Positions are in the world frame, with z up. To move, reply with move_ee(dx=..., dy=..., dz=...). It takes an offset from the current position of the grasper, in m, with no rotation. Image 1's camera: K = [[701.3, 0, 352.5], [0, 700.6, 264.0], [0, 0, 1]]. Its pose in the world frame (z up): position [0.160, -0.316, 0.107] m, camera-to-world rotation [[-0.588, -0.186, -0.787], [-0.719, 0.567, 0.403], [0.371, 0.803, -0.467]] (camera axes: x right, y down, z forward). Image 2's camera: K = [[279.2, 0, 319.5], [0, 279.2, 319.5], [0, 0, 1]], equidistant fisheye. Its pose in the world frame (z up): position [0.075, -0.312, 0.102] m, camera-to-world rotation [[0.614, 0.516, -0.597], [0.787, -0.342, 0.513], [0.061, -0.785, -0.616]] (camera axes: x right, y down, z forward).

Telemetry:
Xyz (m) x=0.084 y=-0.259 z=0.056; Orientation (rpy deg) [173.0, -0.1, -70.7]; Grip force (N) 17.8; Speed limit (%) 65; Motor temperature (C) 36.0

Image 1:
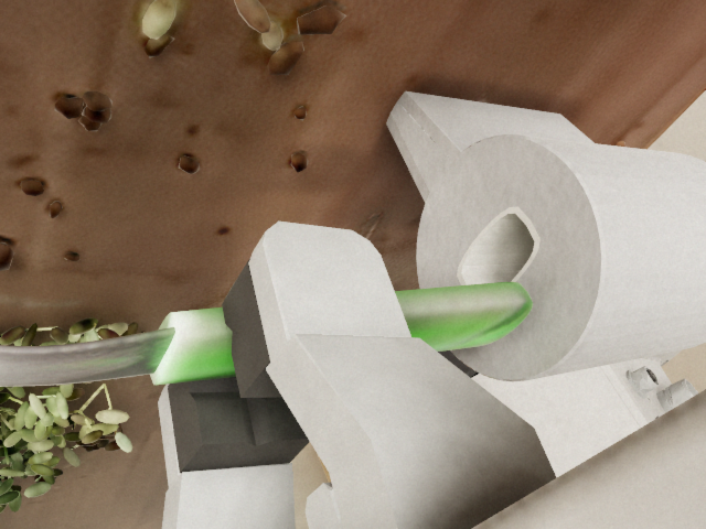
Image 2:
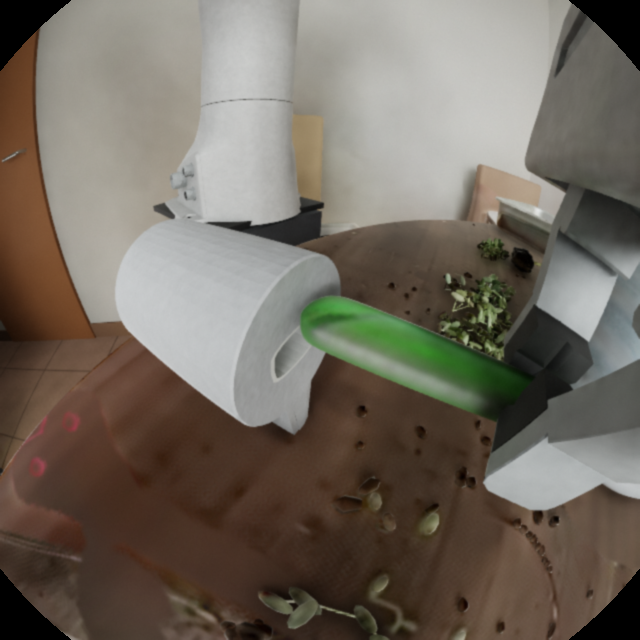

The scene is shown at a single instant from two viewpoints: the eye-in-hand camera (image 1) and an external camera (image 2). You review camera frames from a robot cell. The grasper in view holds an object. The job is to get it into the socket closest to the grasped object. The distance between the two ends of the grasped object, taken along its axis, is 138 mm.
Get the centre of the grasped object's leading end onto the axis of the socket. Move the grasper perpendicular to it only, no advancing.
move_ee(dx=0.000, dy=0.000, dz=-0.013)
